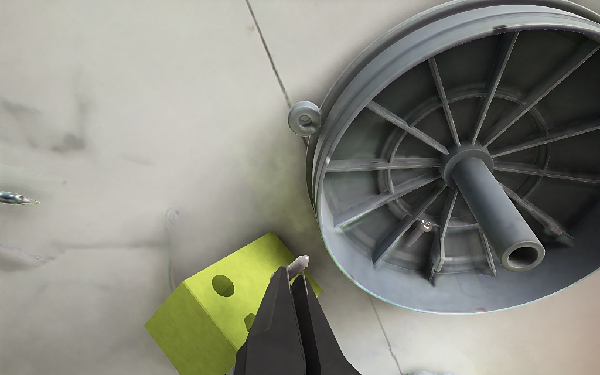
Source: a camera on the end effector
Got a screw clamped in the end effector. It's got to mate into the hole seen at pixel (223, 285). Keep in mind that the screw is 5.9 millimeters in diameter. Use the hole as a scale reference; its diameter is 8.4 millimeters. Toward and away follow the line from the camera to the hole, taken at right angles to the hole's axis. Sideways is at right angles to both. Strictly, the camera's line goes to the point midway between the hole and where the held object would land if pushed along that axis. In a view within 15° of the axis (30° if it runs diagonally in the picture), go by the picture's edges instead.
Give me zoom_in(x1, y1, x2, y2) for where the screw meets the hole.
zoom_in(160, 205, 330, 375)
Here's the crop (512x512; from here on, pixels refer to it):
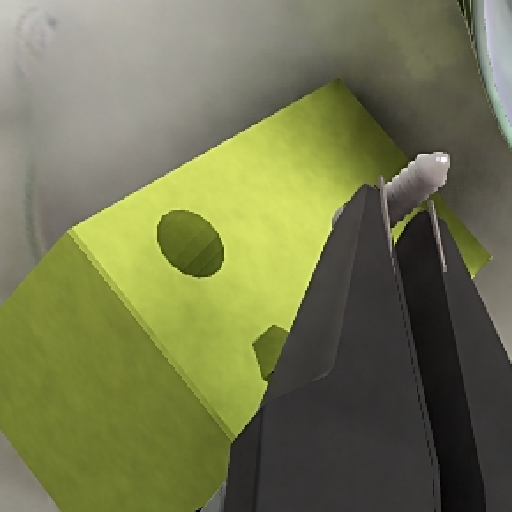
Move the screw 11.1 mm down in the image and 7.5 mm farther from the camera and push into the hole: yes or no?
No. That move goes the wrong way. Tilt the screw's tail end 4.3° farther from the camera, pivoting on its leading end. Move the screw 11.1 mm up in the image and 7.5 mm farther from the camera. Then push it straight in.
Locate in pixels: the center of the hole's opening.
(191, 243)
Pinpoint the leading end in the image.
(352, 239)
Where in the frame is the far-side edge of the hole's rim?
(211, 224)
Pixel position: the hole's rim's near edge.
(169, 262)
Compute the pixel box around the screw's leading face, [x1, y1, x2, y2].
[325, 211, 378, 267]
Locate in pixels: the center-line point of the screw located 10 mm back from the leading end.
(414, 184)
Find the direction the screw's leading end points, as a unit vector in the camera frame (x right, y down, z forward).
[-0.59, 0.61, 0.53]
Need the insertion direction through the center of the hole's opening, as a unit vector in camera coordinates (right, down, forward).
[-0.61, 0.65, 0.46]
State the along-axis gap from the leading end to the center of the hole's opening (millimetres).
22.4
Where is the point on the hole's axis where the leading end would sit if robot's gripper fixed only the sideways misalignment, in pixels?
(306, 122)
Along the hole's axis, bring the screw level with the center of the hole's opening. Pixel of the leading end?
(225, 357)
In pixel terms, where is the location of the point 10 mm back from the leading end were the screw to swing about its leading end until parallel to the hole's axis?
(415, 179)
